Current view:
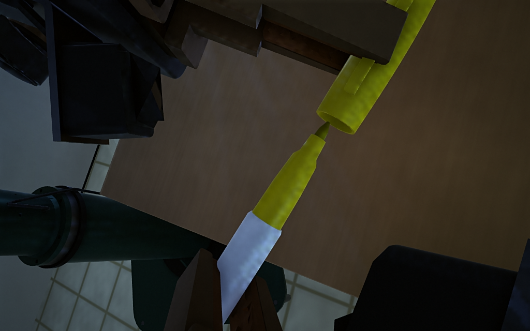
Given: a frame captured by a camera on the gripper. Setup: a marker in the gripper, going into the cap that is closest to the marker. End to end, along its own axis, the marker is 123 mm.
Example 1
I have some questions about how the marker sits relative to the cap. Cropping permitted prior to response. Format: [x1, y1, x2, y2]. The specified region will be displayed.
[260, 80, 380, 200]
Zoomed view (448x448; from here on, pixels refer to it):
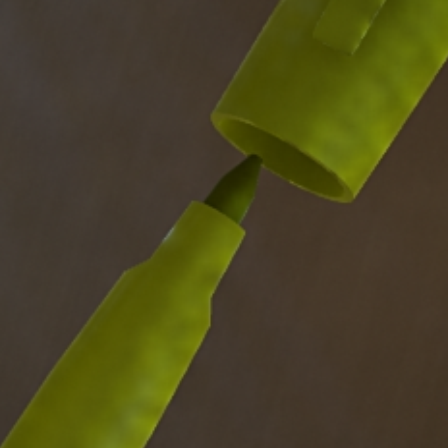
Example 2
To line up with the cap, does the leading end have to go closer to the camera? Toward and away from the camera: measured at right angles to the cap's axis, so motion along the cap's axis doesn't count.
yes
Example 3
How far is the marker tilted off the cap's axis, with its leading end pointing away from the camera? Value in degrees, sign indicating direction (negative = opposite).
+1.5
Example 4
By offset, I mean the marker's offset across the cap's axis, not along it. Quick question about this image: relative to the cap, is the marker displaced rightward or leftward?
It's displaced leftward.
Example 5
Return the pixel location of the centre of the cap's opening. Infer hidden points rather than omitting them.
(281, 158)
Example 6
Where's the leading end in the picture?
(257, 156)
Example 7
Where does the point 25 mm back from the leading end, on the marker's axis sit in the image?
(95, 411)
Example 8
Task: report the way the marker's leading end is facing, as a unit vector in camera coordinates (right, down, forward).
[0.54, -0.84, 0.02]
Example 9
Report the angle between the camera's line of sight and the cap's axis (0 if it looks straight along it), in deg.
77.8°
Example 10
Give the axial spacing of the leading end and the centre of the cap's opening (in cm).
0.02 cm
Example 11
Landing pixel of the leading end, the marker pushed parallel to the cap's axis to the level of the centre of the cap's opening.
(258, 154)
